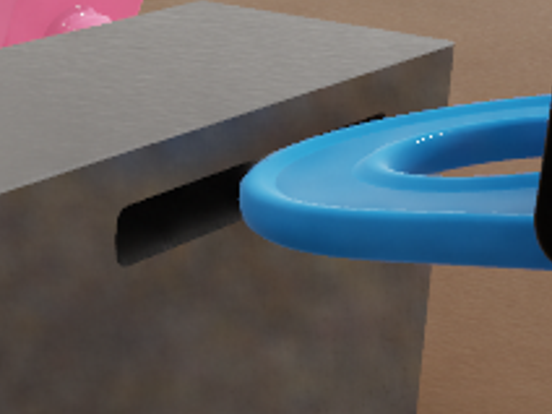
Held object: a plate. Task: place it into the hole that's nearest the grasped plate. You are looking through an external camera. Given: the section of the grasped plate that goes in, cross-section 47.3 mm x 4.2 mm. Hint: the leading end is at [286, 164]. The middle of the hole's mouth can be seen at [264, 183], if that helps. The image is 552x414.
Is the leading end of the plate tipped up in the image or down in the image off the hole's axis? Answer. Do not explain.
down
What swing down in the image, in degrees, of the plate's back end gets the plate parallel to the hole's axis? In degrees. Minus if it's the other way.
11
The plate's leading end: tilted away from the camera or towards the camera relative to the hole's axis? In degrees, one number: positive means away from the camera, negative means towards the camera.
3
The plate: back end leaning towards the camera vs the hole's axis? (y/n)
yes
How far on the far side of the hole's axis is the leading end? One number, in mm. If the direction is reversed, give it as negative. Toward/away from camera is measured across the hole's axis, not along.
-4
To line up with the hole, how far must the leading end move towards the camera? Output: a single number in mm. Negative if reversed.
-4
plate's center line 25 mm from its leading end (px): [509, 165]
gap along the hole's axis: 5 mm
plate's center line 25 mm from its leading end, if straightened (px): [506, 216]
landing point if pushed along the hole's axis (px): [248, 155]
